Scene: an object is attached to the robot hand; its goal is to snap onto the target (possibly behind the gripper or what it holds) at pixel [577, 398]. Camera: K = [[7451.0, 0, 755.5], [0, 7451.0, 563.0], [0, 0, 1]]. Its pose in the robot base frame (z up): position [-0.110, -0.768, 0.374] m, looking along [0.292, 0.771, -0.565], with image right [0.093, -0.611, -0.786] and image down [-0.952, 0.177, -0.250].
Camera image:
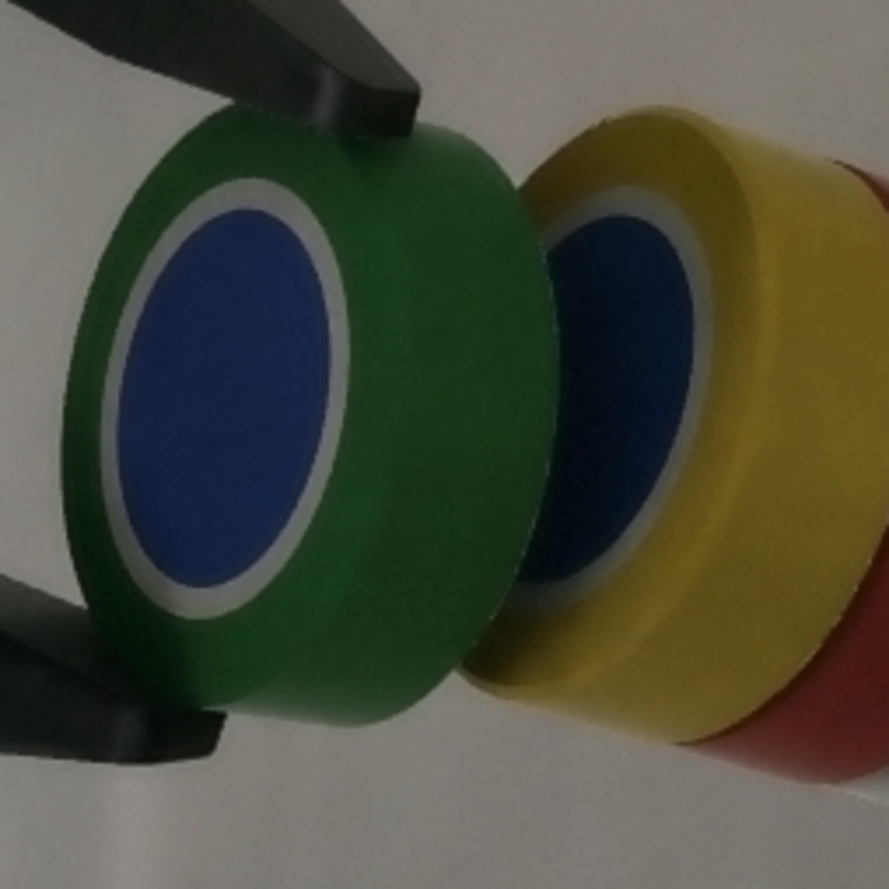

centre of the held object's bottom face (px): (385, 426)
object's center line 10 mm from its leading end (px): (260, 404)
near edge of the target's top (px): (744, 450)
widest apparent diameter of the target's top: 618 px
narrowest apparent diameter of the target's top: 334 px
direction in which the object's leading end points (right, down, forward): [0.79, 0.13, 0.60]
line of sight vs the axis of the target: 57 deg
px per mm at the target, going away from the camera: 8.3
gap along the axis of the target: 6 mm
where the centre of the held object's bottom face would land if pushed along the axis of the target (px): (461, 450)
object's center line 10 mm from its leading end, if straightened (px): (260, 386)
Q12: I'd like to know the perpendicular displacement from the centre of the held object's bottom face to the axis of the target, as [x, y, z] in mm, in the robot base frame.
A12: [1.1, -12.8, 0.0]
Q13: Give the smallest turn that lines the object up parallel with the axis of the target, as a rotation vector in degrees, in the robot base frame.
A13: [0, 7, 0]
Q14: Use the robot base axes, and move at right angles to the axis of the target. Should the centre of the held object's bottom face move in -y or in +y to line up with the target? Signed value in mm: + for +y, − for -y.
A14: -13
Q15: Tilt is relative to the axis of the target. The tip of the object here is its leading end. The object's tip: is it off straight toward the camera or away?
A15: Away, by 3°.
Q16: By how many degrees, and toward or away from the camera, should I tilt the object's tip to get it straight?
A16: 3 degrees, toward the camera.
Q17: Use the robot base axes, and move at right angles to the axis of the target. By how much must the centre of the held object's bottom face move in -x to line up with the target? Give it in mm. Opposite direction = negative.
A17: -1
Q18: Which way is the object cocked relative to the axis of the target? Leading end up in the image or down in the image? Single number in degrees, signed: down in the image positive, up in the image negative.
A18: -7
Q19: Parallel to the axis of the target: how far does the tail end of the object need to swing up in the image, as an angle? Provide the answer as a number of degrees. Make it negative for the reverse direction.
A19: 7
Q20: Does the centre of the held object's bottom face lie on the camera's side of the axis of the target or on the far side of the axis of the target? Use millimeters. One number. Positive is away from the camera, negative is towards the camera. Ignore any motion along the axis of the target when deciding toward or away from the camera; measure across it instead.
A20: 12
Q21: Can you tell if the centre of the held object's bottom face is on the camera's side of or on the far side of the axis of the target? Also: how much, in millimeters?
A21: far side, 12 mm
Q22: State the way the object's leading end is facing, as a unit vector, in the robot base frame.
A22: [0.13, 0.00, -0.99]
